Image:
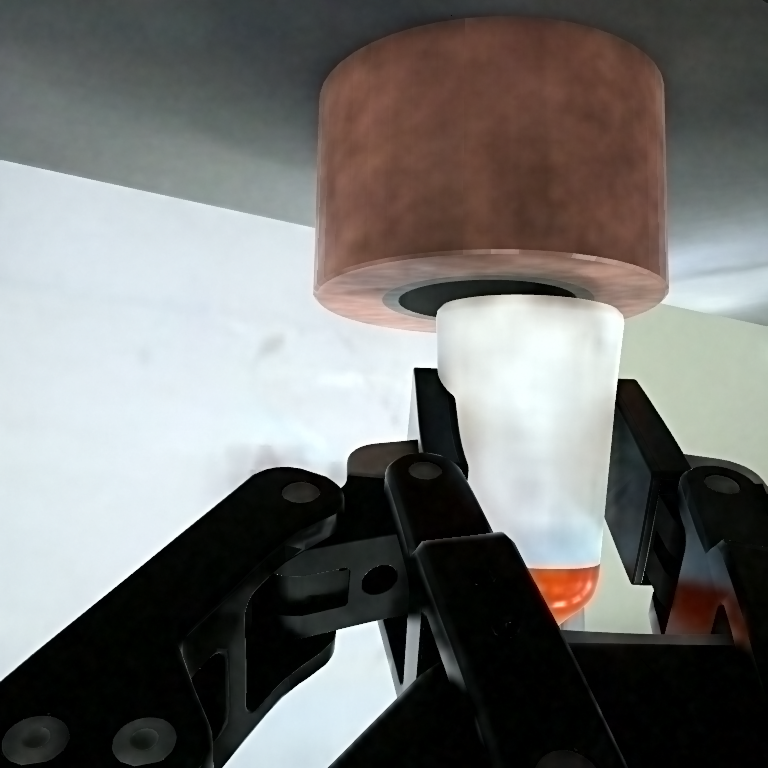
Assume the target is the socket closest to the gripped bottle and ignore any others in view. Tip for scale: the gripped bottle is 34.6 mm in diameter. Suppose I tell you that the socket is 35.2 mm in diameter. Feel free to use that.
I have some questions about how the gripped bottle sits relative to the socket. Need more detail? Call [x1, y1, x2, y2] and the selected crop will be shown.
[300, 160, 760, 620]
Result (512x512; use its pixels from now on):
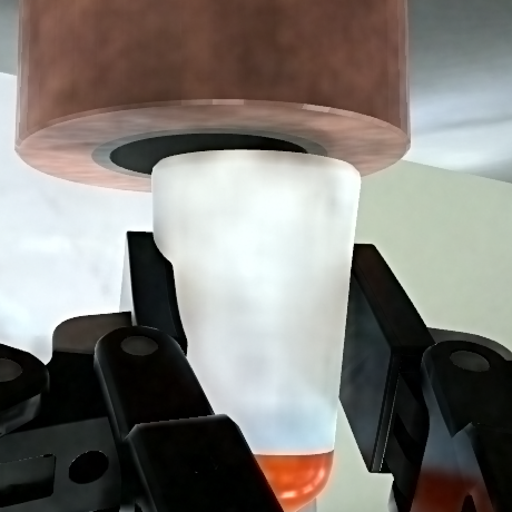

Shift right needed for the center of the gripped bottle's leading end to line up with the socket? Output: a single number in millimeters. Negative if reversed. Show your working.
Leading end at (254, 165), socket at (207, 158)
Gap along the axis ≈ 3.4 mm
Pushed straight in, it lands at (254, 145)
Its miss has a component of 46.9 px right
Scale that way ≈ 5.81 px/mm
Offset = 46.9 / 5.81 = 8.1 mm
Final answer: -8.1

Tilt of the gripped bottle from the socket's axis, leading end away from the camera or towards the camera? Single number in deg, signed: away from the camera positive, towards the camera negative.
-4

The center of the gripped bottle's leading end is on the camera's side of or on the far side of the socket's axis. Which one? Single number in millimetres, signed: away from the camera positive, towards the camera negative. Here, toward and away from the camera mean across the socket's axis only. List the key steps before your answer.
Leading end at (254, 165), socket at (207, 158)
Gap along the axis ≈ 3.4 mm
Pushed straight in, it lands at (254, 145)
Its miss has a component of 12.2 px towards the camera
Scale that way ≈ 1.35 px/mm
Offset = 12.2 / 1.35 = 9.0 mm
Final answer: -9.0
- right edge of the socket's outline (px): (308, 157)
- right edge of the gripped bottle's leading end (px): (359, 168)
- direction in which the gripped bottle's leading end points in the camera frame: [0.05, -1.00, 0.06]
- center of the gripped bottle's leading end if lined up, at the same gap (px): (207, 176)
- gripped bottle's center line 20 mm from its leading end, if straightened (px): (255, 283)
